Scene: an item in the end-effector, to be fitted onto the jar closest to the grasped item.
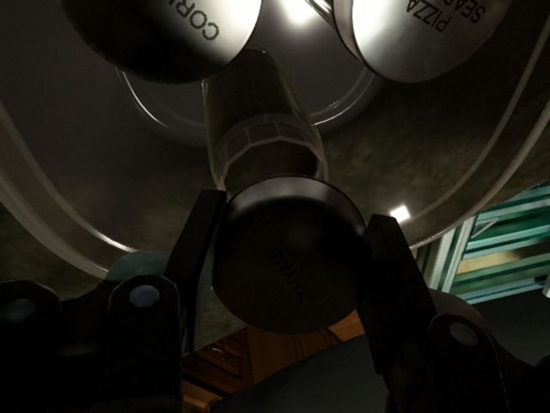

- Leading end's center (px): (290, 244)
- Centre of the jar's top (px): (274, 186)
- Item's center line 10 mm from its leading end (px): (289, 263)
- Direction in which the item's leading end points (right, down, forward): [0.05, -0.42, 0.91]
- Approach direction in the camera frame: [-0.18, -0.65, 0.73]
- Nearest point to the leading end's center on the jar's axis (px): (288, 234)
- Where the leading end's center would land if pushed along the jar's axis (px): (276, 196)
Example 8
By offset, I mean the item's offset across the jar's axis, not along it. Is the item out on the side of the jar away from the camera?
Yes
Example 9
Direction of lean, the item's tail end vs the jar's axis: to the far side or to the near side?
Near side
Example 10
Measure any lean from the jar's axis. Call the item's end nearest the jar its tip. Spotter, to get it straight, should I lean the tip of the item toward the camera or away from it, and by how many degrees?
Toward the camera, 19°
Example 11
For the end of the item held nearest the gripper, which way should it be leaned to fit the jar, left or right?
right
